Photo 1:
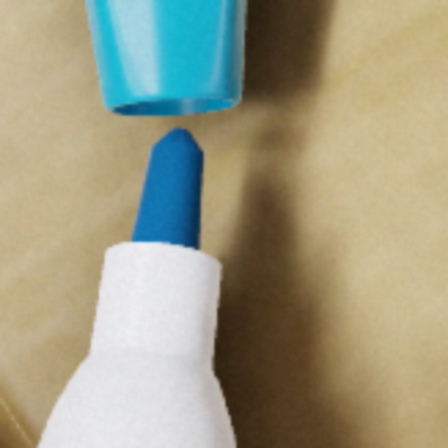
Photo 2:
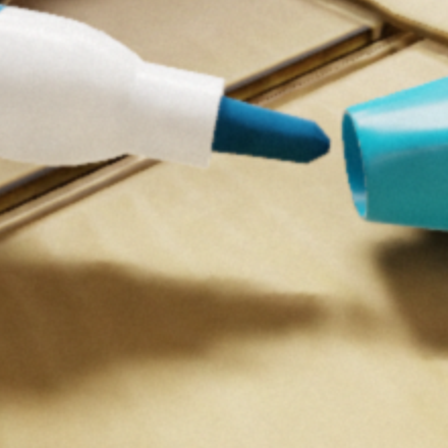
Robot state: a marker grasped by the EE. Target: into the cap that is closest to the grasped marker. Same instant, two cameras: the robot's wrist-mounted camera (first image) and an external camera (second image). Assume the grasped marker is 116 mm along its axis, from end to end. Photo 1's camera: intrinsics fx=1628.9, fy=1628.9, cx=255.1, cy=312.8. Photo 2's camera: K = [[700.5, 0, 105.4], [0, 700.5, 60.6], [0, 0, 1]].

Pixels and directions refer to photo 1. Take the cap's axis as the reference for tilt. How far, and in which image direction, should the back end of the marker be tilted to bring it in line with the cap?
10° to the right
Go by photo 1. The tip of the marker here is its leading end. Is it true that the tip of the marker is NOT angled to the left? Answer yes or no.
yes
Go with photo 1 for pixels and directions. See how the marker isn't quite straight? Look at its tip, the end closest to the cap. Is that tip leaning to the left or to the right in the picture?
Right
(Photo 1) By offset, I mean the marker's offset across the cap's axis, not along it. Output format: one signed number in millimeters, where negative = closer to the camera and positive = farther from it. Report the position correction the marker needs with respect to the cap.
2.9
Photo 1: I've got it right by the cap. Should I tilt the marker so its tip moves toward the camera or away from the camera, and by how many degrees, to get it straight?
Tip toward the camera, 15°
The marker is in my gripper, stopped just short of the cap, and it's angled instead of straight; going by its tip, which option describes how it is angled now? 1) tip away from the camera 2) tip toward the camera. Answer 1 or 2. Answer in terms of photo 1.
1
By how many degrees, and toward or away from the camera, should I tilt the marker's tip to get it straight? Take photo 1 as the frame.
15 degrees, toward the camera.
